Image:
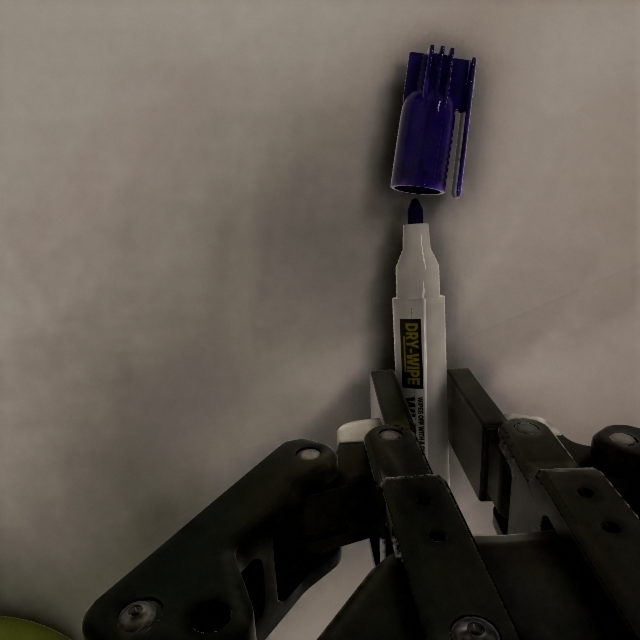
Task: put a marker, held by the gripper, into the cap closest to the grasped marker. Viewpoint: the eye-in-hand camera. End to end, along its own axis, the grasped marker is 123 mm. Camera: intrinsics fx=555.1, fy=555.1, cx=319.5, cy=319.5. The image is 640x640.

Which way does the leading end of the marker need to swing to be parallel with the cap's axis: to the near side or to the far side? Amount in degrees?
far side, 2 deg
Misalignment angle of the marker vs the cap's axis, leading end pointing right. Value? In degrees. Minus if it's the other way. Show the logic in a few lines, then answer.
Leading end at [414, 198]
50 mm back along its center line: [420, 369]
If it were straight, that would be at [390, 368]
The difference has a component of 30.4 px right
At about 3.43 px/mm, that's 30.4 / 3.43 = 8.9 mm
Its rear end leans asin(8.9 / 50) = 10° that way, so its leading end points left
So: -10
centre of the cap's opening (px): [417, 190]
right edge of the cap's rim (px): [440, 192]
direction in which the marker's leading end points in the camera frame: [-0.05, -0.99, -0.10]
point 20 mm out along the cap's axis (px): [407, 259]
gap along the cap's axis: 2.3 mm
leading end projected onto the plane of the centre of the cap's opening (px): [415, 189]
